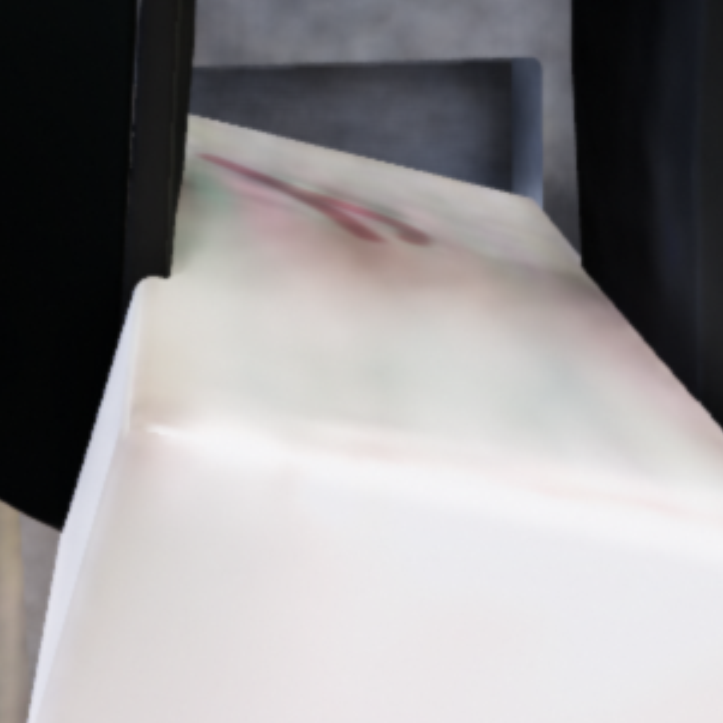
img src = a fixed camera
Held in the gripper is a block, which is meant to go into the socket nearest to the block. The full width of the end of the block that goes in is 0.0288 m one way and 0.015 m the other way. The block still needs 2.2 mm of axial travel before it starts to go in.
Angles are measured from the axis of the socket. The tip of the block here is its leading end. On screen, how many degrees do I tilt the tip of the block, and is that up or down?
2°, down

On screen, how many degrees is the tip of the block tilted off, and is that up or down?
2°, up
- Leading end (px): (324, 250)

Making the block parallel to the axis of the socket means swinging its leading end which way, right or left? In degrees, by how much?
Right, 1°
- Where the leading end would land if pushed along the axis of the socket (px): (322, 243)

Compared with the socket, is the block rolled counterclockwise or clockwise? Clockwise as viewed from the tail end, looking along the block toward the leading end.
Clockwise

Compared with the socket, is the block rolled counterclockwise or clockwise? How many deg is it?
Clockwise, 16°
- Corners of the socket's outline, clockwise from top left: (97, 69), (542, 56), (543, 304), (99, 328)

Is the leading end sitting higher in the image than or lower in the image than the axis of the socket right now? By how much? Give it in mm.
Lower, 4.0 mm

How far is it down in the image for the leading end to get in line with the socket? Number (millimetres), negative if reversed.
-4.0
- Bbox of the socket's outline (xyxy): [97, 56, 543, 328]

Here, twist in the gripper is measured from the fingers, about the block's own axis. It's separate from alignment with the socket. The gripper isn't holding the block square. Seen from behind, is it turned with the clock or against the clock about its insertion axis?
It's turned with the clock.

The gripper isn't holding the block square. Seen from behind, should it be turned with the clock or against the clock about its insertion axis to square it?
It should be turned against the clock.
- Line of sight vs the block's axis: 16°
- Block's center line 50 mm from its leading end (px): (411, 574)
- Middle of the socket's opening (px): (325, 189)
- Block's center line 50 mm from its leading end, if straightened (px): (391, 541)
